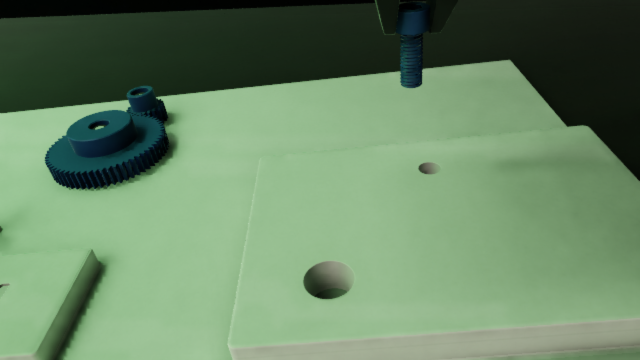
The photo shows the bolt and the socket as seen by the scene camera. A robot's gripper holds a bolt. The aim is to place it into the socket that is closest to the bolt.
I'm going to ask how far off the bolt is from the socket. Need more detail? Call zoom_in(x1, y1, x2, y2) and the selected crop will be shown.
zoom_in(310, 0, 540, 230)
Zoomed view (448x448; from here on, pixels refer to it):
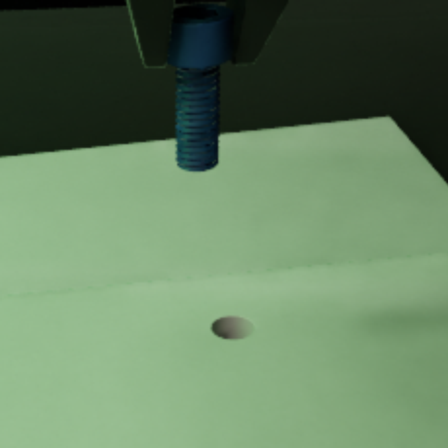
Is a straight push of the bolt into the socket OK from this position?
No. Move the bolt 7.5 mm right and 1.0 mm to the near side. Then push it straight in.
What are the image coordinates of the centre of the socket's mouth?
[232, 327]
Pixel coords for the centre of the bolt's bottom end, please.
[197, 163]
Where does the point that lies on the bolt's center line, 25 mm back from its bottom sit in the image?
[197, 34]
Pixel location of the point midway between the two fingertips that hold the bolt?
[189, 62]
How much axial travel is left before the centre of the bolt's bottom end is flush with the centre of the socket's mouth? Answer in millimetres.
38.2 mm
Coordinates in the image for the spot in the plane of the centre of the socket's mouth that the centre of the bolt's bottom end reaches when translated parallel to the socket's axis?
[197, 324]
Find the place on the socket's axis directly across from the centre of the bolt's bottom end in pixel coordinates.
[236, 164]
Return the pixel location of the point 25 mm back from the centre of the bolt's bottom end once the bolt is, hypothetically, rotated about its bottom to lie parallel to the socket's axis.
[196, 35]
